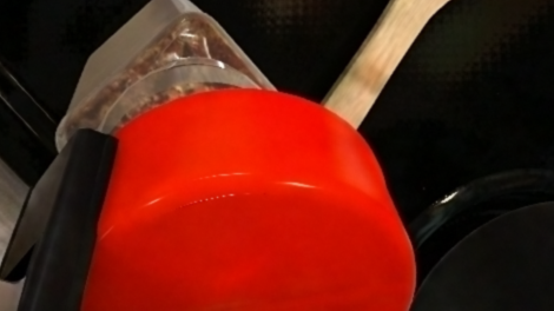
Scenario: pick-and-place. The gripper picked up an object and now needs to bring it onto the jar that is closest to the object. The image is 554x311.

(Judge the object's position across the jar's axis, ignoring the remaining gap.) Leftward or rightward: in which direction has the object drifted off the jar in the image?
Rightward
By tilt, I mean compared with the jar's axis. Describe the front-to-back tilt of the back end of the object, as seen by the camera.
Leaning away from the camera
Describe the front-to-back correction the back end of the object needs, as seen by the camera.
Leaning toward the camera
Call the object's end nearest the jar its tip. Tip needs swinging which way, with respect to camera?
Away from the camera.
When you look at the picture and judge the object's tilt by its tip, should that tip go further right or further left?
The tip should go further left.
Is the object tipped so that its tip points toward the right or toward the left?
Its tip points toward the right.
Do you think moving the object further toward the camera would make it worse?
Yes
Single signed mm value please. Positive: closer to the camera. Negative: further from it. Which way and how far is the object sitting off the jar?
3.7
